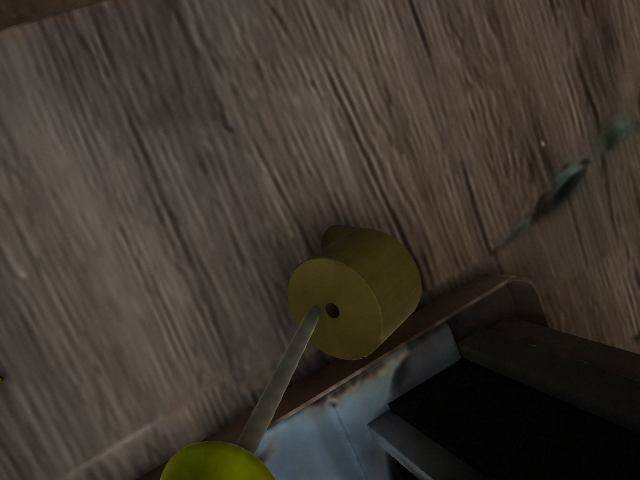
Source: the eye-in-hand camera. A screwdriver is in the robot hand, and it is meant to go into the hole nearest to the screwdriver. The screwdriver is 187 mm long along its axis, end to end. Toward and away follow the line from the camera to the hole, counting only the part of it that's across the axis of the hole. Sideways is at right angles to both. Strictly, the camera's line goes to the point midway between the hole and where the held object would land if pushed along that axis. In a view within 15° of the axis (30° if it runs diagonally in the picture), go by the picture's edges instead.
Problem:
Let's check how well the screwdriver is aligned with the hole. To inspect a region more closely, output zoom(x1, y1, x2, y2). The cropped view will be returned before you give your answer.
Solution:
zoom(220, 220, 370, 370)
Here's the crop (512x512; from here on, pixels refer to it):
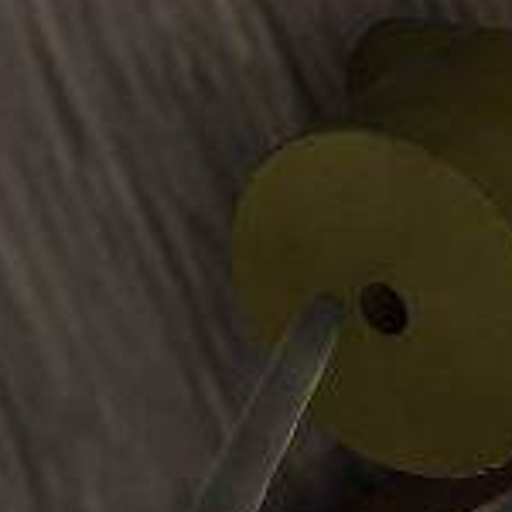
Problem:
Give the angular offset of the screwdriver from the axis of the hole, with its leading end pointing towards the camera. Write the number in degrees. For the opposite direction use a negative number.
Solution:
-24
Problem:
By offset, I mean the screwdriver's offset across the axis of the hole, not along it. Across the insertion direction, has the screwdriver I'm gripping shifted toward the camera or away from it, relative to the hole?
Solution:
It has shifted away from the camera.
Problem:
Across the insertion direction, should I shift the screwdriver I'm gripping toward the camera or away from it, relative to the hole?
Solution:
I should shift it toward the camera.
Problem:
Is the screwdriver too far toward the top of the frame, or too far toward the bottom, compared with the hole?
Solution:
Too far toward the top
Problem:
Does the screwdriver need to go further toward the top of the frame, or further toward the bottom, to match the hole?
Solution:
Further toward the bottom
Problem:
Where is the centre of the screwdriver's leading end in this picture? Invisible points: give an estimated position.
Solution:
(331, 296)
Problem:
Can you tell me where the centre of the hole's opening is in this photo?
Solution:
(383, 309)
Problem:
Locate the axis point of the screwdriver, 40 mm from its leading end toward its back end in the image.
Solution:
(246, 468)
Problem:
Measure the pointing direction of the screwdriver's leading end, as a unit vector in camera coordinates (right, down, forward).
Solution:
[0.18, -0.26, 0.95]
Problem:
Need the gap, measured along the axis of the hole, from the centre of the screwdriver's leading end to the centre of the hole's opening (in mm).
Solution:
3.4 mm
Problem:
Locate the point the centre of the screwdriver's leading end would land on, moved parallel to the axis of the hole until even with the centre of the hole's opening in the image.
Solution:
(349, 282)
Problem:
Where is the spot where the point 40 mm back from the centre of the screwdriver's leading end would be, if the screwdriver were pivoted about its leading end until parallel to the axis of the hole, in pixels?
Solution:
(77, 492)
